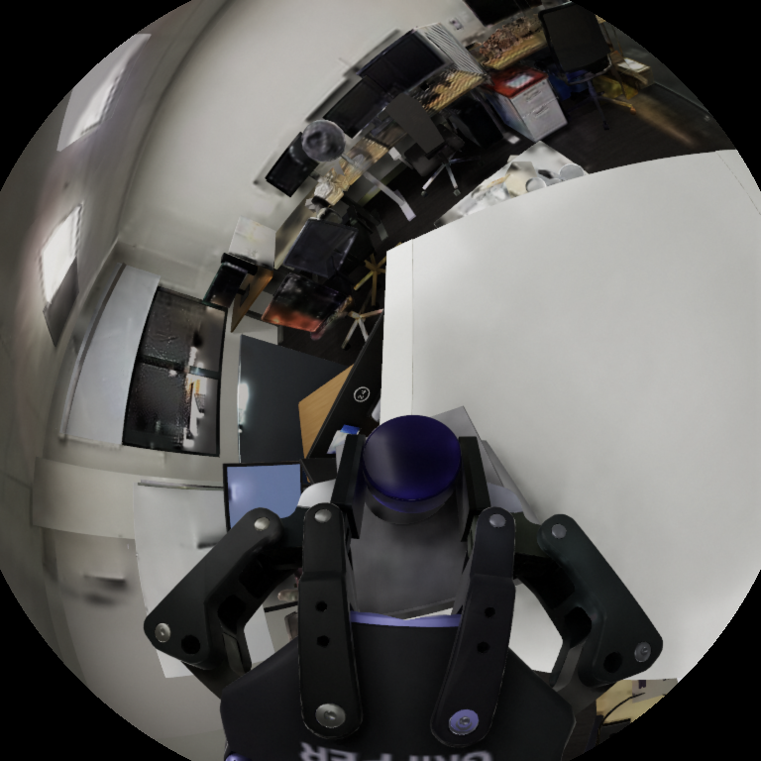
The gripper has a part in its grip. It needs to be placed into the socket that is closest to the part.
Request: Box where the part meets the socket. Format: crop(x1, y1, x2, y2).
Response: crop(360, 410, 580, 630)
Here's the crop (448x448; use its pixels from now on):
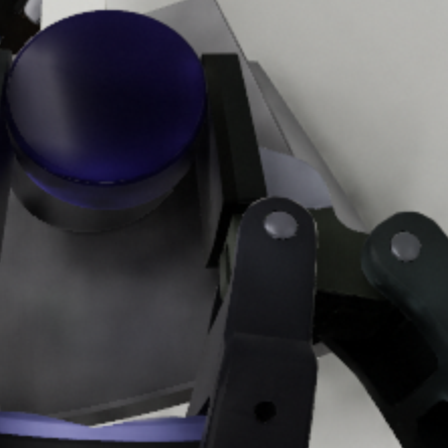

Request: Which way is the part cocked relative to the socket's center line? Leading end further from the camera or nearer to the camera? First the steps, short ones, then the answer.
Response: Leading end at [105, 122]
10 mm back along its center line: [106, 101]
If it were straight, that would be at [96, 97]
The difference has a component of 6.2 px nearer to the camera
At about 4.01 px/mm, that's 6.2 / 4.01 = 1.5 mm
Its rear end leans asin(1.5 / 10) = 9° that way, so its leading end points further from the camera
Final answer: further

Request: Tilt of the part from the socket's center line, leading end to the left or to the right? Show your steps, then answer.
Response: Leading end at [105, 122]
10 mm back along its center line: [106, 101]
If it were straight, that would be at [96, 97]
The difference has a component of 8.1 px to the right
At about 4.99 px/mm, that's 8.1 / 4.99 = 1.6 mm
Its rear end leans asin(1.6 / 10) = 9° that way, so its leading end points to the left
Final answer: left

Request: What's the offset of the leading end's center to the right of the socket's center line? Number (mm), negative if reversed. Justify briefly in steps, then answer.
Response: Leading end at [105, 122], socket at [95, 146]
Gap along the axis ≈ 8.9 mm
Pushed straight in, it lands at [113, 142]
Its miss has a component of 18.1 px to the right
Scale that way ≈ 4.43 px/mm
Offset = 18.1 / 4.43 = 4.1 mm
Final answer: 4.1
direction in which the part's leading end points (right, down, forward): [0.08, 0.69, 0.72]
